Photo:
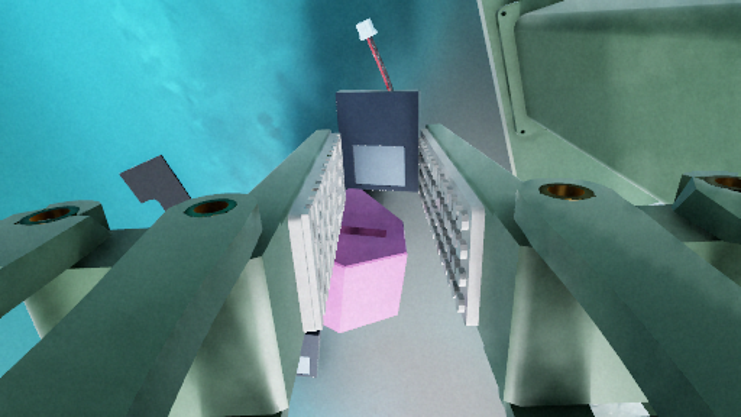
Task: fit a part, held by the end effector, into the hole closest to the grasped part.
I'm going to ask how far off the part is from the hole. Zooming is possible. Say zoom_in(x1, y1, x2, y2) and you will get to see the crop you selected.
zoom_in(160, 0, 550, 390)
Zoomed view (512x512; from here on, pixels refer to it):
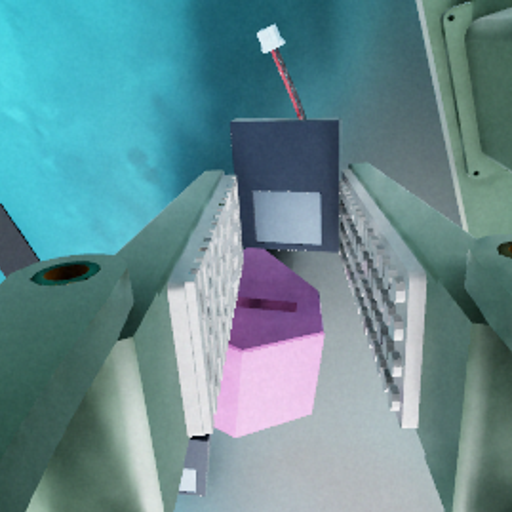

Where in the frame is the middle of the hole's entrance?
(248, 302)

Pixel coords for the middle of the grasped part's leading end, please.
(290, 246)

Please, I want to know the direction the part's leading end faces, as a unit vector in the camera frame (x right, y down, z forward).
[0.05, 0.90, 0.43]

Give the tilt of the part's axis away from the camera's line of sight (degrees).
68

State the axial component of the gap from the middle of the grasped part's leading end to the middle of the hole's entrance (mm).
18.0

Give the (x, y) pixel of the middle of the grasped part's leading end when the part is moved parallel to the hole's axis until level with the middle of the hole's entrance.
(282, 310)

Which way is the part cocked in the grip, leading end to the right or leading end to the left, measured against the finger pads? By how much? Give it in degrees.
0 degrees

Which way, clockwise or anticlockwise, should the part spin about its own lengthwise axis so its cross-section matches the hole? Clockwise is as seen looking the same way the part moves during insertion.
Anticlockwise

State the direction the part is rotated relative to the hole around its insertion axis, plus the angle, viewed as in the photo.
clockwise, 14°

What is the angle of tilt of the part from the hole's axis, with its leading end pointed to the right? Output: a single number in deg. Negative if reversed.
9

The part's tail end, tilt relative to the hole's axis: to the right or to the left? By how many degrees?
9 degrees left

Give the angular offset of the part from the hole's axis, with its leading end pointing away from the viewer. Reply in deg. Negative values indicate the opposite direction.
0

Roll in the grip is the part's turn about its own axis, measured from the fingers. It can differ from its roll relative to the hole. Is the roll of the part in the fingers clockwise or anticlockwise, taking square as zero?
Clockwise

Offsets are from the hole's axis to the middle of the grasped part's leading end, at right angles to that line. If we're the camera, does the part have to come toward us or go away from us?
away from us

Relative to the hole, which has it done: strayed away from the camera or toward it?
toward
